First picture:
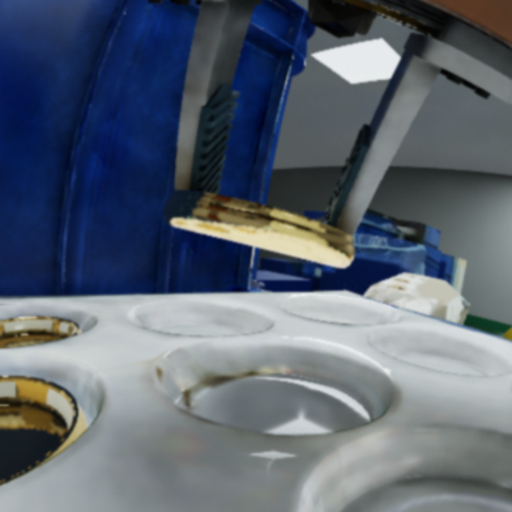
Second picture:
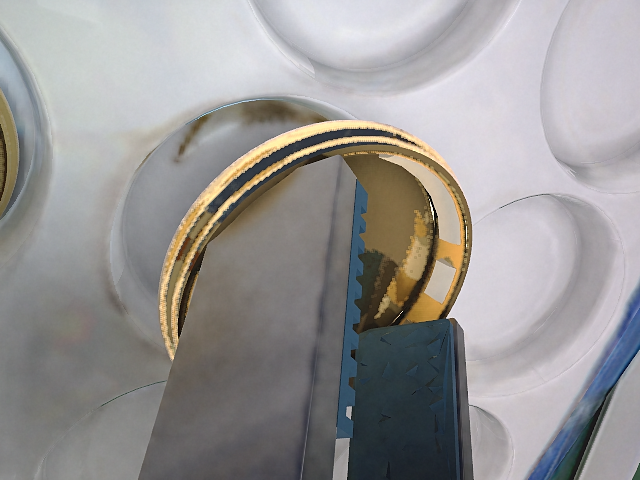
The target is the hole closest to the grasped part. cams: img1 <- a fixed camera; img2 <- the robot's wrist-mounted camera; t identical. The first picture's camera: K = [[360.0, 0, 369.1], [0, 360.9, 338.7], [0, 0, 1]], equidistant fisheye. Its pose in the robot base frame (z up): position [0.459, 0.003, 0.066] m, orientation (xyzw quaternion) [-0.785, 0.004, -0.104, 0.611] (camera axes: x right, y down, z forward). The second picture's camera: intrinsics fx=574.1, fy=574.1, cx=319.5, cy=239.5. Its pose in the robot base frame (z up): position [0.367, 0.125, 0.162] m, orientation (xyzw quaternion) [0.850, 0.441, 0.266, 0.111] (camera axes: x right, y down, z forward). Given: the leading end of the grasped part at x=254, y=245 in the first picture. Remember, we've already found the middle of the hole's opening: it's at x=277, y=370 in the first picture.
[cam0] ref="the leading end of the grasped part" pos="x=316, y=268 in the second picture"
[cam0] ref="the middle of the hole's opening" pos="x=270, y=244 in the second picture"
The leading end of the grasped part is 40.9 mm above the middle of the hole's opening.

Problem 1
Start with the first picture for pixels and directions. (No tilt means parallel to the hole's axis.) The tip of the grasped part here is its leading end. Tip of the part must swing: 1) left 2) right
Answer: 2
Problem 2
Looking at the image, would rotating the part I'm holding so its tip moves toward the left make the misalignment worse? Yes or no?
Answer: Yes
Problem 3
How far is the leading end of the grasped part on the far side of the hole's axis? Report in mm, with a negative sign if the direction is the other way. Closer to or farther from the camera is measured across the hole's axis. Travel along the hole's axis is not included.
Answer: 8
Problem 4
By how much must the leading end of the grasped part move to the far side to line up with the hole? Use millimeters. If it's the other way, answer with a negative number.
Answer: -8
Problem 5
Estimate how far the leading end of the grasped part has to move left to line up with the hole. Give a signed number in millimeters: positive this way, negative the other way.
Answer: -12
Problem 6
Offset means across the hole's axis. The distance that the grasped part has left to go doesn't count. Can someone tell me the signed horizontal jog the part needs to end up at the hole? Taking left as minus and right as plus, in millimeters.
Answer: +12 mm
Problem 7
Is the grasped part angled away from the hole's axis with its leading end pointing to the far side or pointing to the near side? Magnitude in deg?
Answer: 1° to the near side
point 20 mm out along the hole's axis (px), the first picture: x=283, y=313
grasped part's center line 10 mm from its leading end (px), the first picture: x=262, y=216
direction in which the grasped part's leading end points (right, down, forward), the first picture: [-0.28, 0.94, 0.18]
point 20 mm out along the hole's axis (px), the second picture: x=292, y=279
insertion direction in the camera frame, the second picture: [-0.35, -0.42, 0.83]
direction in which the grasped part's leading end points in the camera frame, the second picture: [-0.44, -0.49, 0.75]
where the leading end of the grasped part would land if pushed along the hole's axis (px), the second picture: x=263, y=198
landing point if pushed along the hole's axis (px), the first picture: x=244, y=360
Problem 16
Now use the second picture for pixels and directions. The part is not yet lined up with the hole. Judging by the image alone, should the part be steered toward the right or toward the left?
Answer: Toward the right
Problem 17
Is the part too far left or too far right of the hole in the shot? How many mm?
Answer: Left, 1 mm
